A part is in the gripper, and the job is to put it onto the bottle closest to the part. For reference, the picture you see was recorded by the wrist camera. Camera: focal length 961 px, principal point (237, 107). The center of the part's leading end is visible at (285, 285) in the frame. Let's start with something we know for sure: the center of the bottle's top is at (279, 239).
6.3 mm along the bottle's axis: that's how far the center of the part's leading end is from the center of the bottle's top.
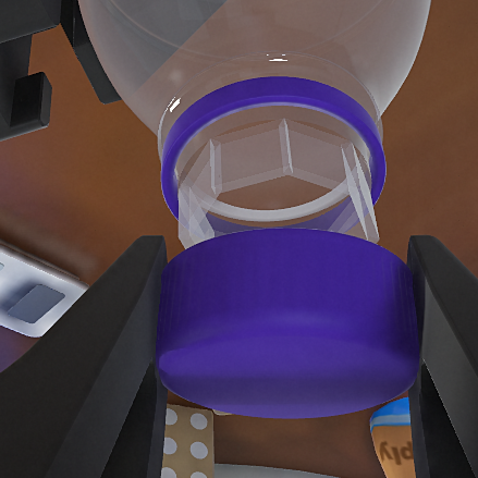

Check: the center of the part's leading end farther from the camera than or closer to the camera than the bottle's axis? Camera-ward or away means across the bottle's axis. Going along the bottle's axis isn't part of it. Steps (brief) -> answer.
Leading end at (285, 285), bottle at (279, 239)
Gap along the axis ≈ 6.3 mm
Pushed straight on, it lands at (282, 244)
Its miss has a component of 6.0 px farther from the camera
Scale that way ≈ 5.4 px/mm
Offset = 6.0 / 5.4 = 1.1 mm
=> Farther
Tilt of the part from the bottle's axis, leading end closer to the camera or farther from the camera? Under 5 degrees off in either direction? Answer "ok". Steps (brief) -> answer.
Leading end at (285, 285)
10 mm back along its center line: (286, 368)
If it were straight, that would be at (292, 358)
The difference has a component of 12.1 px farther from the camera
At about 5.2 px/mm, that's 12.1 / 5.2 = 2.3 mm
Its rear end leans asin(2.3 / 10) = 13° that way, so its leading end points closer to the camera
=> Closer
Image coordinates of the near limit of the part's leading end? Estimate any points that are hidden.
(278, 226)
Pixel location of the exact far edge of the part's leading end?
(292, 333)
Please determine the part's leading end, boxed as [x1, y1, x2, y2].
[159, 226, 413, 333]
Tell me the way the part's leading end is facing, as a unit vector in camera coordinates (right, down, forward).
[0.02, -0.82, 0.57]
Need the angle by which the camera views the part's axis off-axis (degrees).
65
